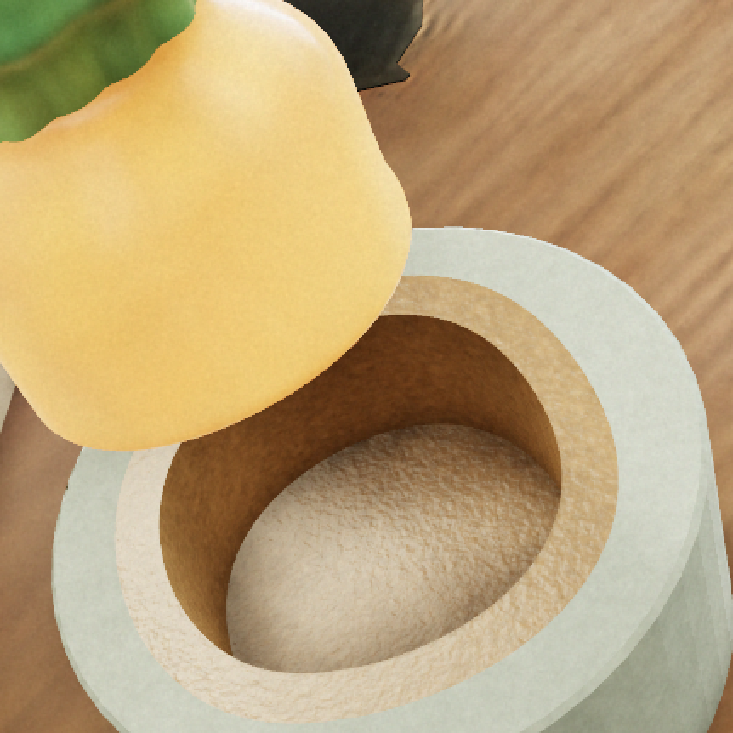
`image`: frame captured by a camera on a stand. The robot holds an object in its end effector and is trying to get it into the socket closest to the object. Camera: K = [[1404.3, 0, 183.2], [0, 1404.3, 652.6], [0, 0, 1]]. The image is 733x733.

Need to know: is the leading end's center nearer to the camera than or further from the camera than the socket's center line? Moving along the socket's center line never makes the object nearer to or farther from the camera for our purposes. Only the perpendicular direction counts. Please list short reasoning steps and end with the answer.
Leading end at [215, 291], socket at [349, 484]
Gap along the axis ≈ 23.9 mm
Pushed straight in, it lands at [300, 446]
Its miss has a component of 57.2 px further from the camera
Scale that way ≈ 7.62 px/mm
Offset = 57.2 / 7.62 = 7.5 mm
Final answer: Further
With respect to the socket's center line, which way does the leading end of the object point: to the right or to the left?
Right
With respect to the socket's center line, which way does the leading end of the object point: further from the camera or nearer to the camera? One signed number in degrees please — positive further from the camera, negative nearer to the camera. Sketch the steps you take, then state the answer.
If it were straight, the object would be seen about 48° from end-on
It's seen about 57° from end-on
Its upper end leans 57 - 48 = 9° further from the camera, so its leading end points nearer to the camera
Final answer: -9
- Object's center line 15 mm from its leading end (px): [135, 155]
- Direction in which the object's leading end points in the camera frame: [0.45, 0.56, 0.69]
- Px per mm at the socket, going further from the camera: 7.9
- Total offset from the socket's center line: 7.9 mm
